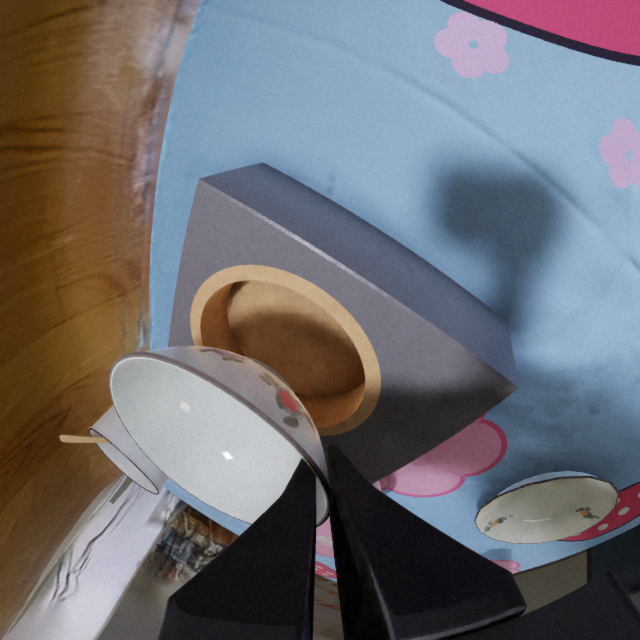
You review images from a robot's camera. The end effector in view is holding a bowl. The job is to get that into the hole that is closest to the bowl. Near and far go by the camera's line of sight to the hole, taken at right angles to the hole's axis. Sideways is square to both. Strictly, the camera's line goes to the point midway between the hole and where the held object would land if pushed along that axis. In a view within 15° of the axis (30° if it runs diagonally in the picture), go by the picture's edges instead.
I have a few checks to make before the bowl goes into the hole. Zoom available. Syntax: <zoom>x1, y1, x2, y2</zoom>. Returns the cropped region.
<zoom>110, 200, 410, 500</zoom>
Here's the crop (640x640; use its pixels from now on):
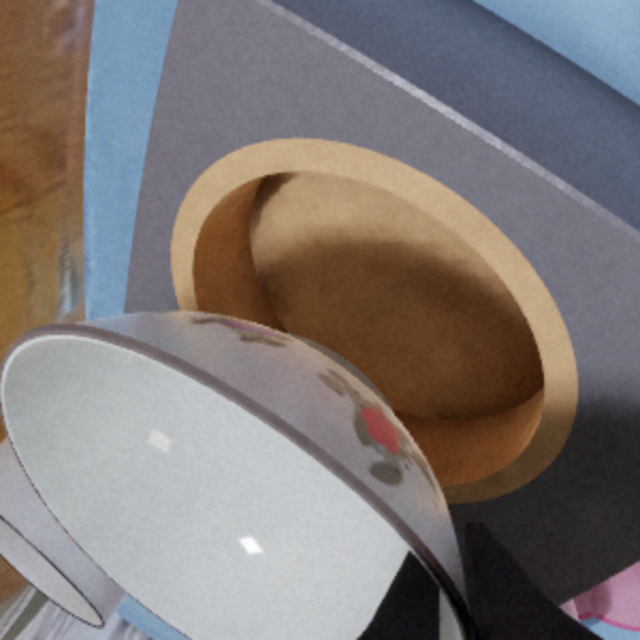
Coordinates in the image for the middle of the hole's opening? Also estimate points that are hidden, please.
(351, 352)
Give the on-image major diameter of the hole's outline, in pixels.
393 px
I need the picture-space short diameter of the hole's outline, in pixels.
259 px
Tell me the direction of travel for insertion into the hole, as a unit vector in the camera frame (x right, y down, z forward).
[0.36, -0.52, 0.78]
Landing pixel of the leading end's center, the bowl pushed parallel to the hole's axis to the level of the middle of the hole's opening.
(340, 371)
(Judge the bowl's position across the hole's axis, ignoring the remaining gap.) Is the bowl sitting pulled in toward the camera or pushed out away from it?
Pushed out away from the camera, 7 mm.
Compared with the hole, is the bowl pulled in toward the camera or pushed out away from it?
Pushed out
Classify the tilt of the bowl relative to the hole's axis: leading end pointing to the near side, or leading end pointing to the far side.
Far side
